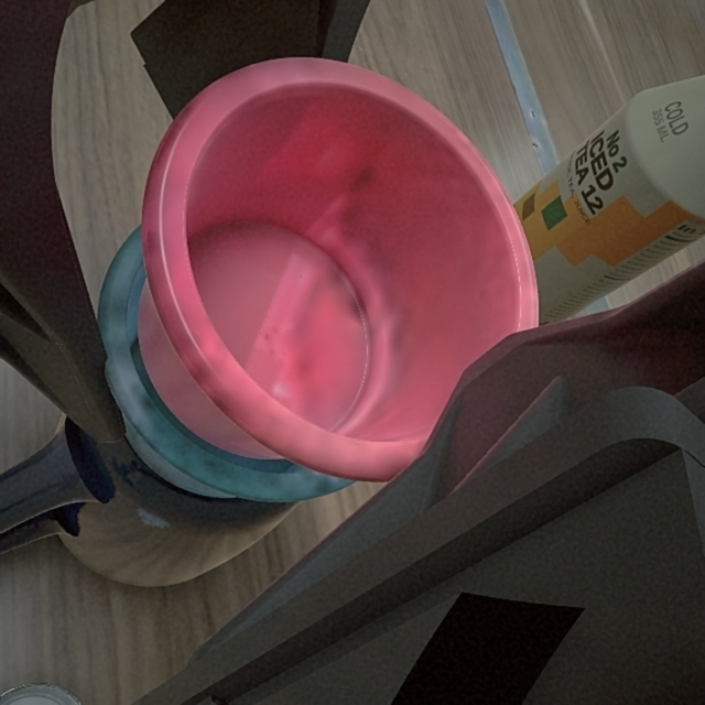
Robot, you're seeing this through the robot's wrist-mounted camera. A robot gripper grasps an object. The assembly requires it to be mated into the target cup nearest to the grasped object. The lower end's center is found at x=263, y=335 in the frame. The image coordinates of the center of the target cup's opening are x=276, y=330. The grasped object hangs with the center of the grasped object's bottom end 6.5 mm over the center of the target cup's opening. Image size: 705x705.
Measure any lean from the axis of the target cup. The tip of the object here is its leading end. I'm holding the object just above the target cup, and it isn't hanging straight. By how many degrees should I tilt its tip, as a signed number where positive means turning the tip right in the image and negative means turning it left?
4°
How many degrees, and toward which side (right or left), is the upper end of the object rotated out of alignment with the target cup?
4° to the right
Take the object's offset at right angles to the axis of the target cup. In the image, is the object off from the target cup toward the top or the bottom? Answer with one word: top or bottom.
bottom
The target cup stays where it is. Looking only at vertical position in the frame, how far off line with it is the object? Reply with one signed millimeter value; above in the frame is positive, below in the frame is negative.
-5 mm
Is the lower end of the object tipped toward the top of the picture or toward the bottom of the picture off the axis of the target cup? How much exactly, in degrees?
Up, 6 degrees
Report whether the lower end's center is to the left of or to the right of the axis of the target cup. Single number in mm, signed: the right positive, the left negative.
-5
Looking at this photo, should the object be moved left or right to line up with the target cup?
It should be moved right.
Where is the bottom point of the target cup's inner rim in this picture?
x=269, y=473
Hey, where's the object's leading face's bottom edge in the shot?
x=251, y=459
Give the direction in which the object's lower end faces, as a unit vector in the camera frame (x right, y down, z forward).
[-0.48, 0.26, 0.84]
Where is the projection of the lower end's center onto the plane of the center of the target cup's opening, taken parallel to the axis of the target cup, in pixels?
x=253, y=346
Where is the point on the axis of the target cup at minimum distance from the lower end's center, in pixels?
x=286, y=319
